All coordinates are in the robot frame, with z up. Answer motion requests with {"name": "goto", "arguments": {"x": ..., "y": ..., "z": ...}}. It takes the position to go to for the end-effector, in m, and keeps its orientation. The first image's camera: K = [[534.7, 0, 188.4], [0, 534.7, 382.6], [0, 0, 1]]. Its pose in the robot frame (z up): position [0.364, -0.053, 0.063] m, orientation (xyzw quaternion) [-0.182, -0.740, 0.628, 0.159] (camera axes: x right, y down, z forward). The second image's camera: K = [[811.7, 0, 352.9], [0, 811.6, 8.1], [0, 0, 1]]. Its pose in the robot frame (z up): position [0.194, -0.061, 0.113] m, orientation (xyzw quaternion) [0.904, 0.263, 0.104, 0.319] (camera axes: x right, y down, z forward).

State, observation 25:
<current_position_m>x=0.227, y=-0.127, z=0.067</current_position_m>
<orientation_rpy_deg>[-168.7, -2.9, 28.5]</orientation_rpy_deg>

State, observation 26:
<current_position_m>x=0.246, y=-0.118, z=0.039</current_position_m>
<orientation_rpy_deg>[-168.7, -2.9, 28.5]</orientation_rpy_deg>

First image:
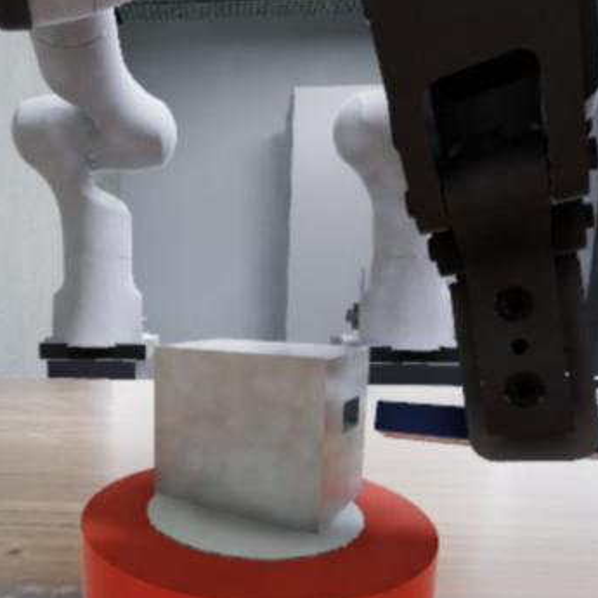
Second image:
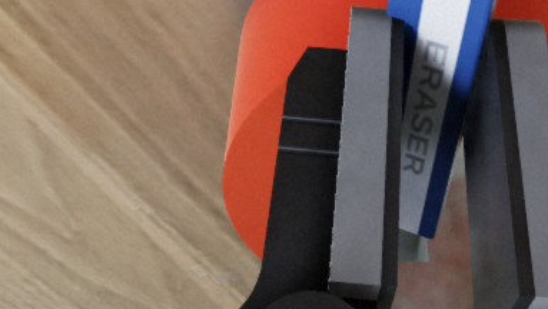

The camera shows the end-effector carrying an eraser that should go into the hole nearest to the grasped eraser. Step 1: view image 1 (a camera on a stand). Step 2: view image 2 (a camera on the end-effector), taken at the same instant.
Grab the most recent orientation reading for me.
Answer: [-168.7, -2.9, 28.5]

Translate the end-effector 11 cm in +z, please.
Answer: {"name": "goto", "arguments": {"x": 0.246, "y": -0.118, "z": 0.149}}

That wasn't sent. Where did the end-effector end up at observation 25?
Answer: x=0.227, y=-0.127, z=0.067
